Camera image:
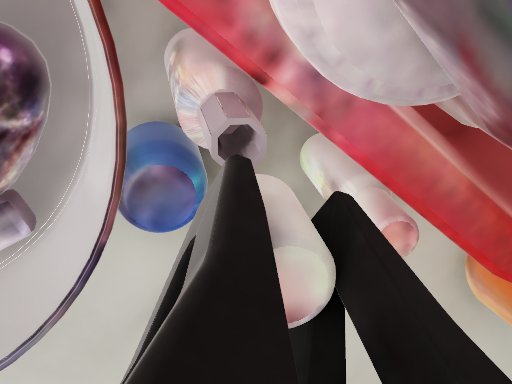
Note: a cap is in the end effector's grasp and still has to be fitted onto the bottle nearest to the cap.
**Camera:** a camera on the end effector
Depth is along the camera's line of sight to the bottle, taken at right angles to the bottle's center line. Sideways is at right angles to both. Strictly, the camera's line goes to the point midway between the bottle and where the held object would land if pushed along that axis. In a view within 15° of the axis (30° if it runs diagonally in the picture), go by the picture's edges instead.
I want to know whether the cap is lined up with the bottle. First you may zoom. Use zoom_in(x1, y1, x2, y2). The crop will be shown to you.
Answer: zoom_in(120, 100, 380, 360)
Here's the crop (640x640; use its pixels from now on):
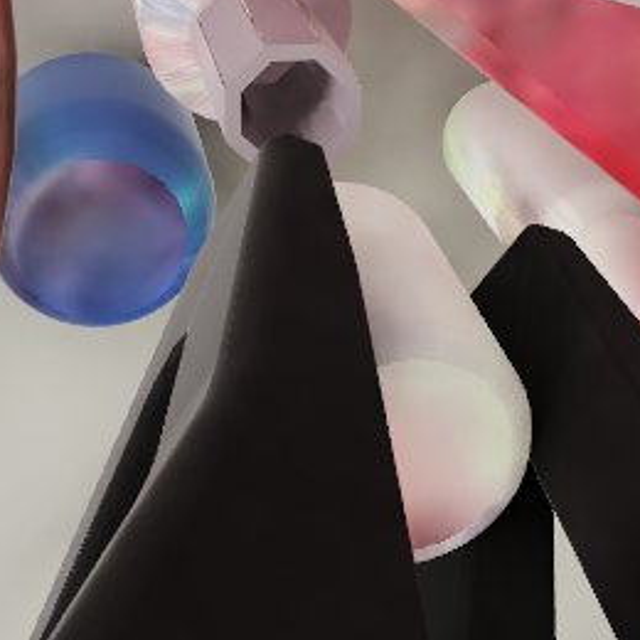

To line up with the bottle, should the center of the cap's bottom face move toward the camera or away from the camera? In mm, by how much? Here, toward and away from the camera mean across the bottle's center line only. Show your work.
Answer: Leading end at (328, 278), bottle at (293, 111)
Gap along the axis ≈ 19.7 mm
Pushed straight on, it lands at (287, 184)
Its miss has a component of 63.9 px away from the camera
Scale that way ≈ 10.62 px/mm
Offset = 63.9 / 10.62 = 6.0 mm
Final answer: toward, 6.0 mm

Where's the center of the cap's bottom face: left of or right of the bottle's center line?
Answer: left

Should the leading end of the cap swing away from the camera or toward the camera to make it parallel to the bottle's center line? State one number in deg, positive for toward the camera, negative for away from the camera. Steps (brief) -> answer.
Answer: Leading end at (328, 278)
20 mm back along its center line: (383, 409)
If it were straight, that would be at (386, 410)
The difference has a component of 1.7 px toward the camera
At about 13.28 px/mm, that's 1.7 / 13.28 = 0.1 mm
Its back end leans asin(0.1 / 20) = 0° that way
Final answer: 0

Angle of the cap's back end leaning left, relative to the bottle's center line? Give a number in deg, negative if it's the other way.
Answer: 0
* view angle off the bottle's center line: 21°
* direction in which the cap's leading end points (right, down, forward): [-0.18, -0.39, 0.90]
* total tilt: 0°
